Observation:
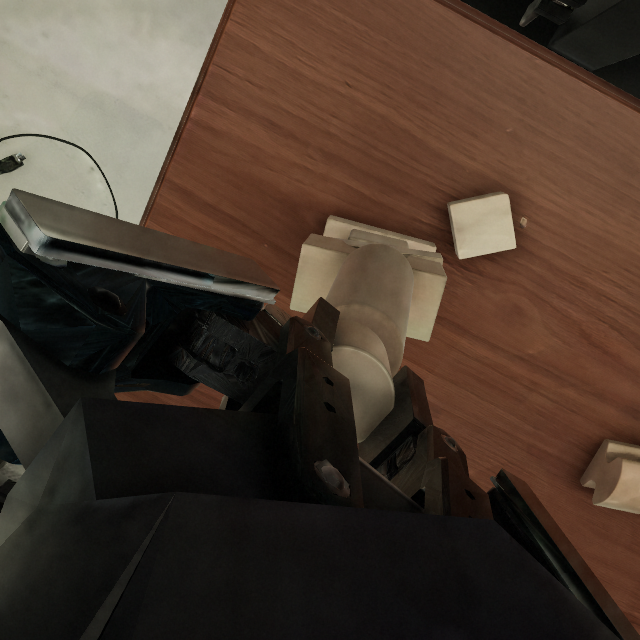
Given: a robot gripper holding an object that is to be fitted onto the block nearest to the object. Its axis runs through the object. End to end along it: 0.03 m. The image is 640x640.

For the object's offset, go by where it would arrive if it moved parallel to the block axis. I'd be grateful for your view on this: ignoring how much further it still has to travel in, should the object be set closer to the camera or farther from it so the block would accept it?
closer
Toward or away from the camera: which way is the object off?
Away from the camera
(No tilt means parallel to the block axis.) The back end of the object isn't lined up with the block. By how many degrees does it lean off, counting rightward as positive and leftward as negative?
+3.1°
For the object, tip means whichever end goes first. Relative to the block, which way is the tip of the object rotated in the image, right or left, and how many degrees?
Left, 3.1 degrees
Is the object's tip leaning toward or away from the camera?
It's leaning away from the camera.
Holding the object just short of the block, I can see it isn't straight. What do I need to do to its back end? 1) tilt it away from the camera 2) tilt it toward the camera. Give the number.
1
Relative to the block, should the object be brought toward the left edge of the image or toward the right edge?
It should be brought toward the right edge.
